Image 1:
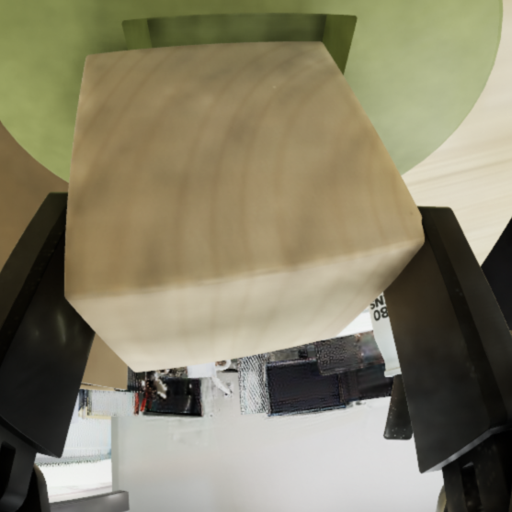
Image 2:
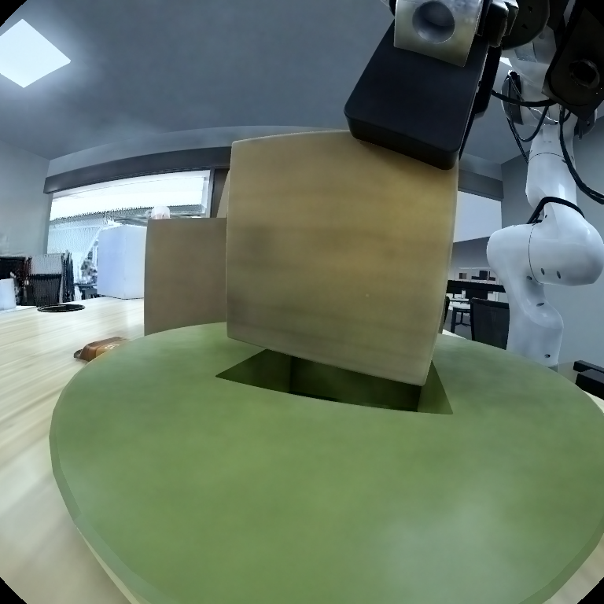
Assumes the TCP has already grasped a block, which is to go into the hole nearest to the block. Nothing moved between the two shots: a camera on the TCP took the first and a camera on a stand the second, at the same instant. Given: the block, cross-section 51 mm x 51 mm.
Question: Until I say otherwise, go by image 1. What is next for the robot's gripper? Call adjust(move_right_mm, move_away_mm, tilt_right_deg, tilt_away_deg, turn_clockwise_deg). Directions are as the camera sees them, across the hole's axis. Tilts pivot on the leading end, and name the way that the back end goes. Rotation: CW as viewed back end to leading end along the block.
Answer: adjust(8.9, -2.9, -9, 4, -5)

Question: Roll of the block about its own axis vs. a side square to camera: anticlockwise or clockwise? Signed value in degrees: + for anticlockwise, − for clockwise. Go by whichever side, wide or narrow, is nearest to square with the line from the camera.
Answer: -9

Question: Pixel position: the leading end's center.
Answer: (205, 129)

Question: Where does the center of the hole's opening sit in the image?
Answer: (240, 98)

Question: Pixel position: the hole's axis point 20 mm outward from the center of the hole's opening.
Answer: (243, 160)

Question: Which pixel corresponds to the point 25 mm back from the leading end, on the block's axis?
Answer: (222, 212)

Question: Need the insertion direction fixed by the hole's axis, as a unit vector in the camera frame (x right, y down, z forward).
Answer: [-0.06, -0.83, 0.56]

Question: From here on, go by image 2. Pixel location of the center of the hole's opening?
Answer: (346, 362)

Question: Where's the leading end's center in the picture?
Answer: (344, 328)

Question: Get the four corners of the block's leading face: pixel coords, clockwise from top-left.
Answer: (225, 338), (303, 297), (426, 320), (424, 388)

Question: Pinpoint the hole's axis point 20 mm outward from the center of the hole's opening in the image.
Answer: (351, 291)

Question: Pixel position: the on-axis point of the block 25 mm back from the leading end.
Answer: (353, 247)

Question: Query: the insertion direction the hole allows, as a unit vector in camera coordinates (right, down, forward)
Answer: [-0.05, 0.99, 0.10]

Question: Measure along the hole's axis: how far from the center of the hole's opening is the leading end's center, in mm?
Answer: 8.0 mm

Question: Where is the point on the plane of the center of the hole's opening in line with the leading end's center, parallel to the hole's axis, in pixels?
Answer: (342, 353)

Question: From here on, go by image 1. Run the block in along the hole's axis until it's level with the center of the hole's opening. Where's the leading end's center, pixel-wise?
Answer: (206, 106)

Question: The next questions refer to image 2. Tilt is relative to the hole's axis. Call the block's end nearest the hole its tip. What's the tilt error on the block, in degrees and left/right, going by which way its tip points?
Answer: 2° left

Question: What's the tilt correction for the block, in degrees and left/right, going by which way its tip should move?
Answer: 2° right

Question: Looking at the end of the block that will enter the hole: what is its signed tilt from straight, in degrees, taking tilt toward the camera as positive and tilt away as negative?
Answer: -10°

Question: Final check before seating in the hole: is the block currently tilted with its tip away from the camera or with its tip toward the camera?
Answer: It is tilted with its tip 10° away from the camera.
